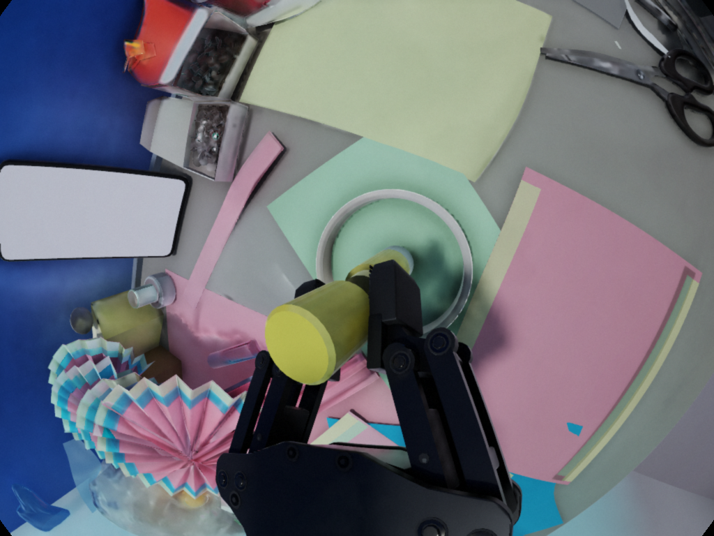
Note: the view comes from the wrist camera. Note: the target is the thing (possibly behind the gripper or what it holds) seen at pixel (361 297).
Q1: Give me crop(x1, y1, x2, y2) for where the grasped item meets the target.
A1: crop(250, 240, 410, 400)
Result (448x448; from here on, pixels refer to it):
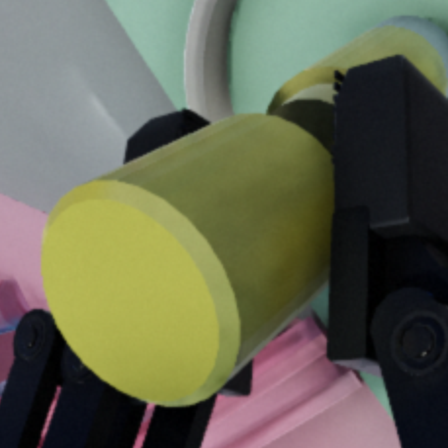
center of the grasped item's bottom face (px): (264, 209)
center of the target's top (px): (311, 159)
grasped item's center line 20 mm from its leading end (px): (151, 285)
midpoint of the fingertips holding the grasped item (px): (297, 96)
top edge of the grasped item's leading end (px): (262, 113)
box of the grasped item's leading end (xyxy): [182, 113, 355, 298]
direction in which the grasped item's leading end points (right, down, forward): [0.45, -0.20, 0.87]
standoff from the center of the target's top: 22 mm
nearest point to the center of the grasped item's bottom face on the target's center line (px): (250, 219)
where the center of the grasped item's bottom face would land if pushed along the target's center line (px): (324, 150)
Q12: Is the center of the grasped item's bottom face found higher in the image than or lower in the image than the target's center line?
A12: higher
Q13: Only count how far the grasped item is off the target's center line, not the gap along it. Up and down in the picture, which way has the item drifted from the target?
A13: Up
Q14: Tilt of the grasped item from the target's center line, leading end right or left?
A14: right
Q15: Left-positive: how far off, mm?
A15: -2 mm
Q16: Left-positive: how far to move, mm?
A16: 2 mm
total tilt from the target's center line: 9°
